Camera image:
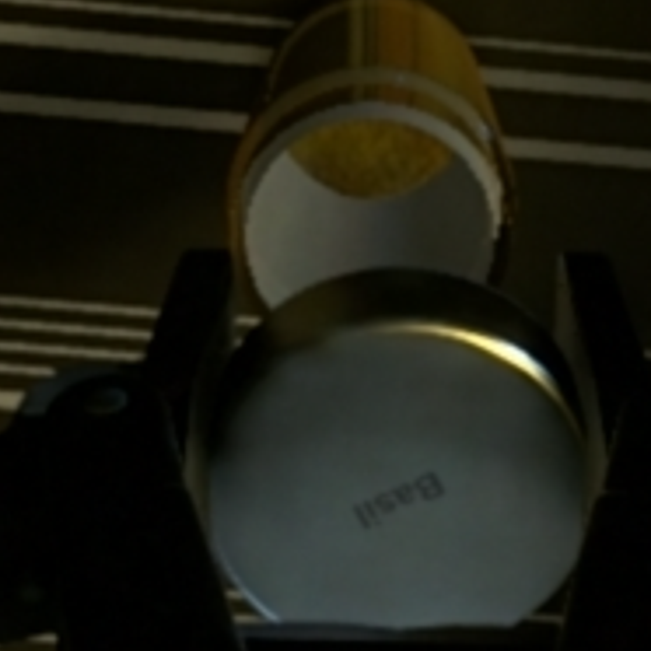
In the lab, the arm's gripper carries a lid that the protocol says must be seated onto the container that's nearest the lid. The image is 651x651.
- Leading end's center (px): (396, 432)
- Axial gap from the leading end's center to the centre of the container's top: 42 mm
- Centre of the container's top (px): (370, 212)
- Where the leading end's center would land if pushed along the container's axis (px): (392, 299)
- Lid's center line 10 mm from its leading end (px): (398, 482)
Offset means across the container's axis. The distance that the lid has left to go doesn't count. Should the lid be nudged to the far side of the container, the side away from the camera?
No
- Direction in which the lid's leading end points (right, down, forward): [-0.02, -0.30, 0.95]
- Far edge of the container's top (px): (372, 346)
